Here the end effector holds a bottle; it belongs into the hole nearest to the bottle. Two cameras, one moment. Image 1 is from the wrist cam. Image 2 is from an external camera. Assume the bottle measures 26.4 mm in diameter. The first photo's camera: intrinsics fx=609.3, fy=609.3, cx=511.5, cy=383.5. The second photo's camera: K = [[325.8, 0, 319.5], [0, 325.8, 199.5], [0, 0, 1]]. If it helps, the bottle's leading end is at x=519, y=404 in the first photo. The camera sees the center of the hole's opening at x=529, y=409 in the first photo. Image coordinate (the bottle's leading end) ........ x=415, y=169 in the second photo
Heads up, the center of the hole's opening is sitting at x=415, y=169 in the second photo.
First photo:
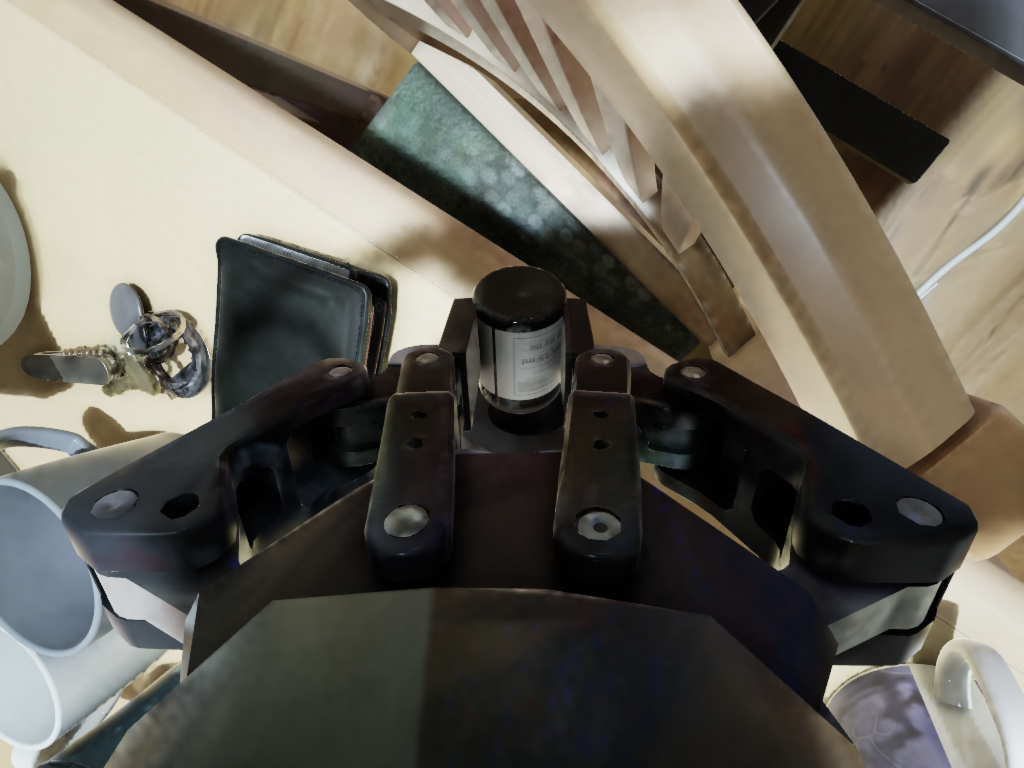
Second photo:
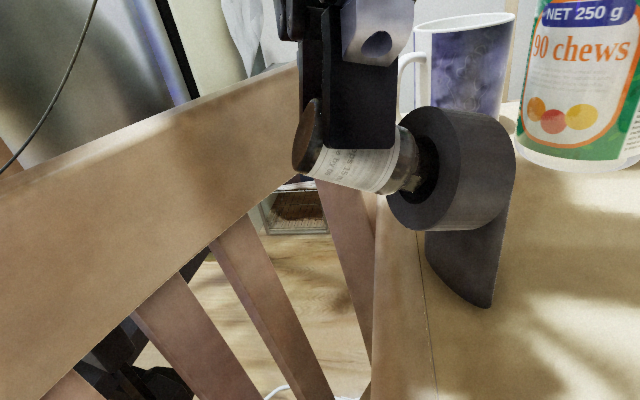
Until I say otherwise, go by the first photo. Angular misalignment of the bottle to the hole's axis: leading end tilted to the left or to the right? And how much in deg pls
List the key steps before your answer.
Leading end at x=519, y=404
30 mm back along its center line: x=519, y=334
If it were straight, that would be at x=514, y=322
The difference has a component of 4.2 px to the right
At about 3.38 px/mm, that's 4.2 / 3.38 = 1.2 mm
Its back end leans asin(1.2 / 30) = 2° that way, so its leading end points to the left
=> Left, 2°
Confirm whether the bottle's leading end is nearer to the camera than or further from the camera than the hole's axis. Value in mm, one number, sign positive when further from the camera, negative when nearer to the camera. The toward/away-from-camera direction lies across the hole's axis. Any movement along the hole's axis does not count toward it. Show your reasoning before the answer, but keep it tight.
The first photo: leading end at x=519, y=404, hole at x=529, y=409
The second photo: leading end at x=415, y=169, hole at x=415, y=169
Let g be the gap along the axis, d the offset away from the first photo's camera, and s the offset to the right in the first photo
s ≈ -3.1 mm
In the first photo it looks 1.8 mm out along the axis: 0.81 g + 0.59 d + 0.01 s = 1.8
In the second photo it looks -0.1 mm across the axis (down is positive): 1.0 d - 0.03 s = -0.1
Solving: g = 2.4 mm, d = -0.2 mm
=> -0.2
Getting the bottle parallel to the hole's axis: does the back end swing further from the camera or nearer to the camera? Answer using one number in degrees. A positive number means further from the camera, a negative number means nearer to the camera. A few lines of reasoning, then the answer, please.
Leading end at x=519, y=404
30 mm back along its center line: x=519, y=334
If it were straight, that would be at x=514, y=322
The difference has a component of 10.2 px nearer to the camera
At about 1.63 px/mm, that's 10.2 / 1.63 = 6.3 mm
Its back end leans asin(6.3 / 30) = 12° that way, so its leading end points further from the camera
=> +12
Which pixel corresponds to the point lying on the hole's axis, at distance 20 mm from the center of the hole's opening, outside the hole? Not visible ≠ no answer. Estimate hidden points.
x=526, y=357
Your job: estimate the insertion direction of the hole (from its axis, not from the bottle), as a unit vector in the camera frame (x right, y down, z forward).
[0.06, 0.83, 0.56]
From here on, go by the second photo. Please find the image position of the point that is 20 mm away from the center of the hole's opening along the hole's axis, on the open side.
x=370, y=166
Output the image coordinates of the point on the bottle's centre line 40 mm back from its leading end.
x=319, y=139
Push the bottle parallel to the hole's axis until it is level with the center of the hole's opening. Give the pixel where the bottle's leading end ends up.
x=420, y=169
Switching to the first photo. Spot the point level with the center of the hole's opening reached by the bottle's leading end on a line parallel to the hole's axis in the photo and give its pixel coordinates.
x=520, y=409
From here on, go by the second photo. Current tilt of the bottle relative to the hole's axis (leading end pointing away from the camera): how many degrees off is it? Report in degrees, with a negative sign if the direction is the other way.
-2
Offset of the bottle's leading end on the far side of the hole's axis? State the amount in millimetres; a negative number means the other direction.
-3.1
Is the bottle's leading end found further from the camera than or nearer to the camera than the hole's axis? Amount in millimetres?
Nearer, 3.1 mm
